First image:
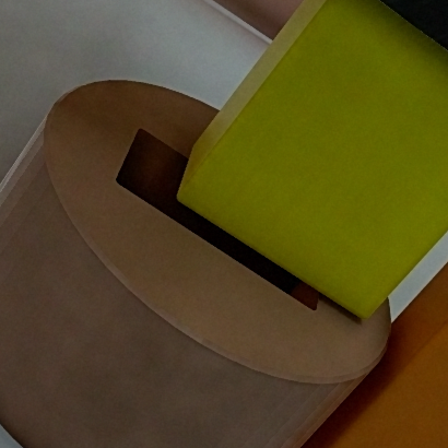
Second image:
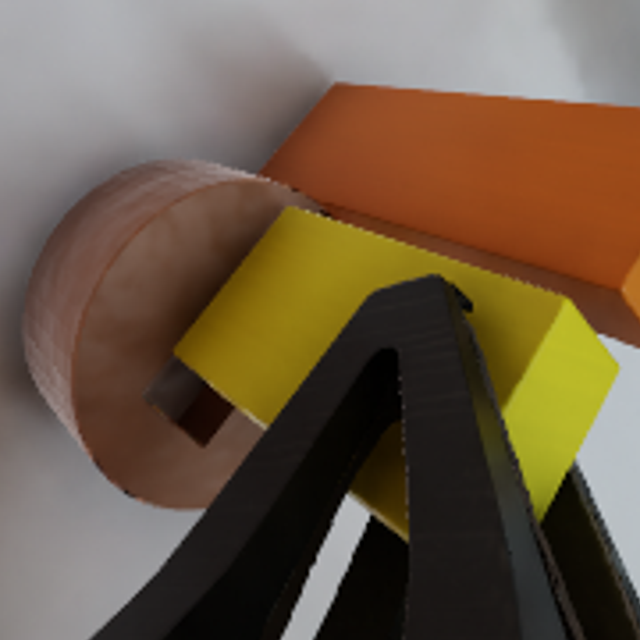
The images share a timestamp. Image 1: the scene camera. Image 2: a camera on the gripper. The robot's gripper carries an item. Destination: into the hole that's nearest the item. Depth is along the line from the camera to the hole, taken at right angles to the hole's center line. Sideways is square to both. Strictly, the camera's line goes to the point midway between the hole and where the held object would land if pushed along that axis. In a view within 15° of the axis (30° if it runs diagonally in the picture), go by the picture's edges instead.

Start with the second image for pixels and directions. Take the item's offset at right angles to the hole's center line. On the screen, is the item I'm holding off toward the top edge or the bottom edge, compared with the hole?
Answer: top
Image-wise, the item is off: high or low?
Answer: High
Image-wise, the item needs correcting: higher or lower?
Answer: Lower
